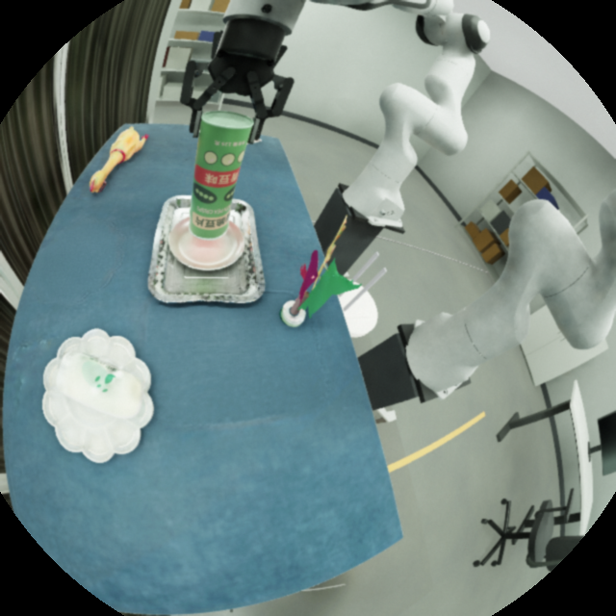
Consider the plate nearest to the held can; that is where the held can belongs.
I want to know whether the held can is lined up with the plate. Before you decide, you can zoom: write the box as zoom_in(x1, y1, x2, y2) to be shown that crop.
zoom_in(80, 70, 340, 330)
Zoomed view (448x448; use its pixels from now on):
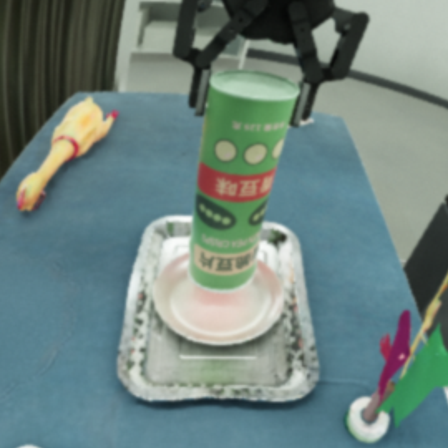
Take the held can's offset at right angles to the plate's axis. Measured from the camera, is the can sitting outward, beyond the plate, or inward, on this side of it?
Outward
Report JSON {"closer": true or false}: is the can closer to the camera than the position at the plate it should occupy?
{"closer": false}
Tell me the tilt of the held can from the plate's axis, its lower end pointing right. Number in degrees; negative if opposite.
+1
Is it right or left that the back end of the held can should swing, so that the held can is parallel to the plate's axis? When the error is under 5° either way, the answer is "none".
none
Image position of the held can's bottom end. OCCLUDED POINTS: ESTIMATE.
[221, 270]
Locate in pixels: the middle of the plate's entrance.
[219, 290]
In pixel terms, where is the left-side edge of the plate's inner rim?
[156, 284]
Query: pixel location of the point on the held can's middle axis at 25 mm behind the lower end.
[223, 251]
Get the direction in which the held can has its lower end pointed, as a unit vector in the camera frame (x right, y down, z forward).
[-0.37, 0.49, 0.79]
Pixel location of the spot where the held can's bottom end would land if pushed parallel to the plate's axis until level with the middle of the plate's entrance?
[220, 278]
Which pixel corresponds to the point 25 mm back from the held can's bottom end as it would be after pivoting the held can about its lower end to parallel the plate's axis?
[224, 251]
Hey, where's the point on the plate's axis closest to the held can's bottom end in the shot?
[220, 282]
